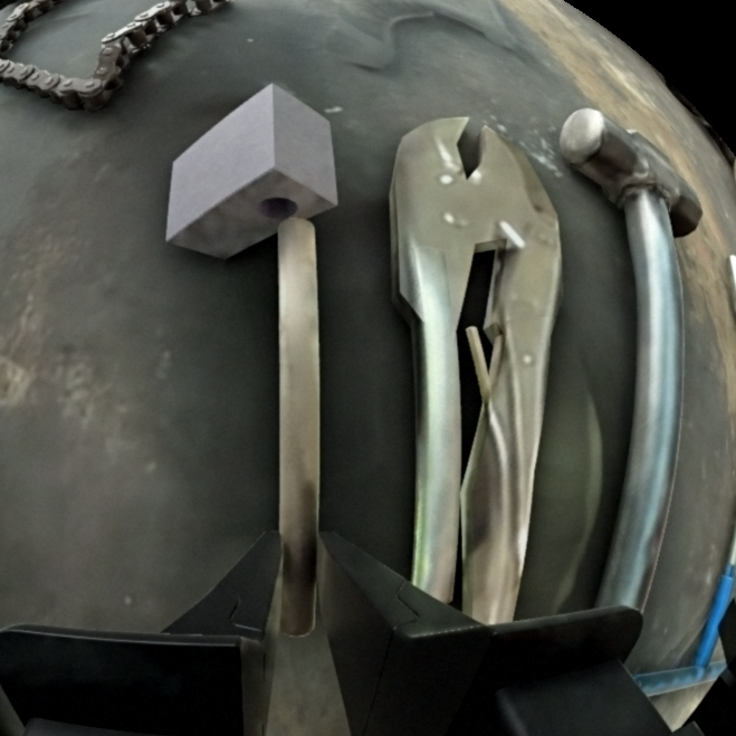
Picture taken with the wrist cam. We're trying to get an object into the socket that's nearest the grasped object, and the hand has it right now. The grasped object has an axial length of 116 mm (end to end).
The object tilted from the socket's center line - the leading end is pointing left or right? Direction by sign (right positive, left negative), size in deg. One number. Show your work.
Leading end at (296, 224)
50 mm back along its center line: (299, 391)
If it were straight, that would be at (299, 390)
The difference has a component of 0.6 px right
At about 3.86 px/mm, that's 0.6 / 3.86 = 0.2 mm
Its tail end leans asin(0.2 / 50) = 0° that way
So: 0

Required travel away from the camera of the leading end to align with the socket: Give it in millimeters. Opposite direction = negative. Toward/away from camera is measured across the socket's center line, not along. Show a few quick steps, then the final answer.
Leading end at (296, 224), socket at (277, 208)
Gap along the axis ≈ 1.9 mm
Pushed straight in, it lands at (295, 219)
Its miss has a component of 10.8 px away from the camera
Scale that way ≈ 1.82 px/mm
Offset = 10.8 / 1.82 = 5.9 mm
So: -5.9

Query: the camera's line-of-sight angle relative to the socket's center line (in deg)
56

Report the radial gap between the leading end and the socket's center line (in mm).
7.8
